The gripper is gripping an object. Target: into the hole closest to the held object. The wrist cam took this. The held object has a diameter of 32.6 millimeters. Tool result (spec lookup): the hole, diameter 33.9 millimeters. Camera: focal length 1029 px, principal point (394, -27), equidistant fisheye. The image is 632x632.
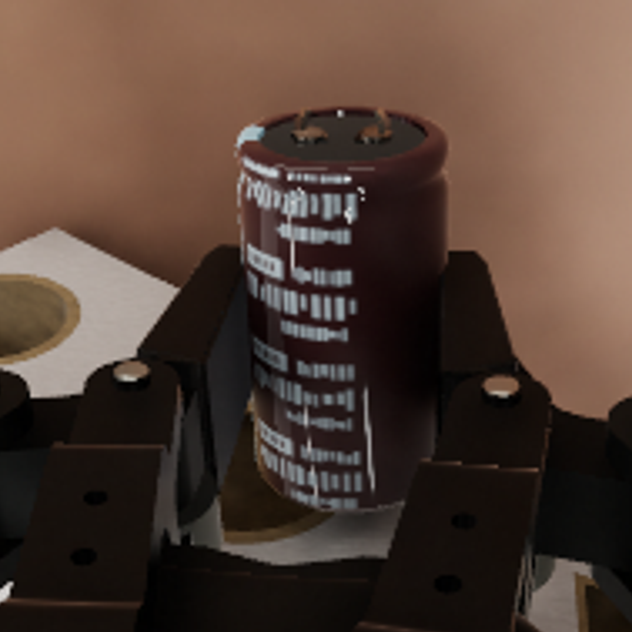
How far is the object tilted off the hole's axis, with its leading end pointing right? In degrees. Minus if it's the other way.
0
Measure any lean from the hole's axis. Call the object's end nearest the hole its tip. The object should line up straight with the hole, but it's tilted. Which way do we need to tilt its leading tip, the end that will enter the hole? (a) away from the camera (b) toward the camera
a
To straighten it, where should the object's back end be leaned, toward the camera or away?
It should be leaned toward the camera.
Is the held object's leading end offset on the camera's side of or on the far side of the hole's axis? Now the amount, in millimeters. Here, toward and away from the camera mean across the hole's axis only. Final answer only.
6.2 mm to the camera's side
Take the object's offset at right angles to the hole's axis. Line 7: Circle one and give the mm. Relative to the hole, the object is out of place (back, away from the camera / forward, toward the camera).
Forward, toward the camera, 6.2 mm
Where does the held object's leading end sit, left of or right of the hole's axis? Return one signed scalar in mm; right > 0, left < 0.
18.5
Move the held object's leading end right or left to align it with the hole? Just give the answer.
Left
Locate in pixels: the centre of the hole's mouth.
(247, 467)
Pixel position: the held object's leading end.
(351, 459)
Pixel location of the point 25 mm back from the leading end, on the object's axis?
(347, 338)
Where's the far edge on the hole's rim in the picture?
(247, 412)
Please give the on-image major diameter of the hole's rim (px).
186
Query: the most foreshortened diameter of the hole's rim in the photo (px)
119
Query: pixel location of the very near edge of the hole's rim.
(246, 531)
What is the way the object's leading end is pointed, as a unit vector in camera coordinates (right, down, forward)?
[0.01, 0.99, 0.15]
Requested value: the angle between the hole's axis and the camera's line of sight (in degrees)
49
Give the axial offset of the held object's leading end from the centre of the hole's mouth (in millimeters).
6.5
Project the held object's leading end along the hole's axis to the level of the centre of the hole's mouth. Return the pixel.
(351, 486)
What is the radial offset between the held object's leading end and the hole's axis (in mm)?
19.5
